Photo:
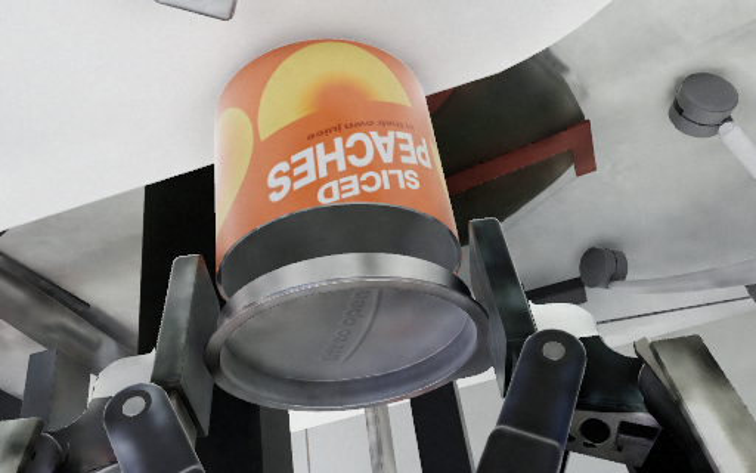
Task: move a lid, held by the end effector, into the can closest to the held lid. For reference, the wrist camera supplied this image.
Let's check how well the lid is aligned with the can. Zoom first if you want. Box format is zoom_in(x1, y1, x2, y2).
zoom_in(130, 40, 560, 470)
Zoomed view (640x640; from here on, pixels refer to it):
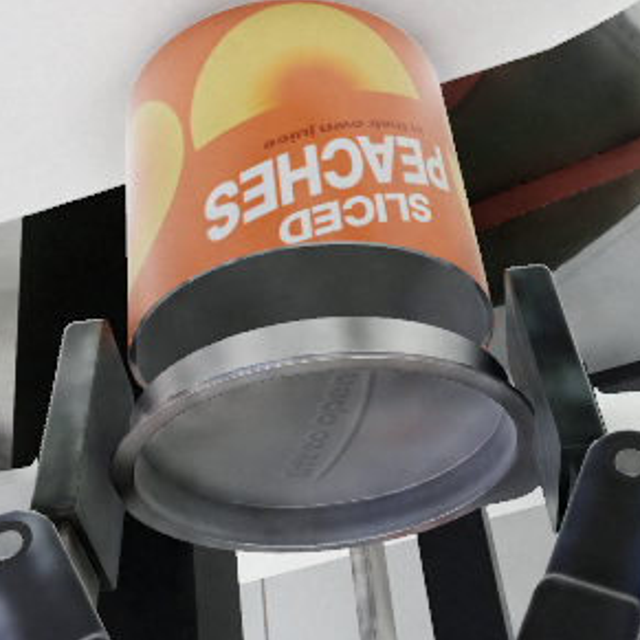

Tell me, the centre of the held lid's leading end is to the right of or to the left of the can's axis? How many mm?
0.0 mm
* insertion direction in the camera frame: [-0.13, -0.82, 0.55]
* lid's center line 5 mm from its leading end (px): (326, 452)

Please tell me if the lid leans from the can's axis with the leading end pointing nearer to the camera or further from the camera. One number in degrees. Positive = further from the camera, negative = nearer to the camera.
1
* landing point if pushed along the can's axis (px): (311, 320)
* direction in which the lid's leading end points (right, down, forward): [-0.12, -0.81, 0.57]
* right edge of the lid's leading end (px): (510, 402)
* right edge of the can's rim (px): (488, 326)

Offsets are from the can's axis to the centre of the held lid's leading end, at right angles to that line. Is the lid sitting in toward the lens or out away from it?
in

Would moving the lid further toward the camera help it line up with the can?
No
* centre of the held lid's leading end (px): (323, 424)
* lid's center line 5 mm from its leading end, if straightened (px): (327, 452)
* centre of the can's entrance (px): (314, 347)

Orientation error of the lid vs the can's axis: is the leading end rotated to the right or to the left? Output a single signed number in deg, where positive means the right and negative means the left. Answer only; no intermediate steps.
1
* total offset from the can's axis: 9.0 mm
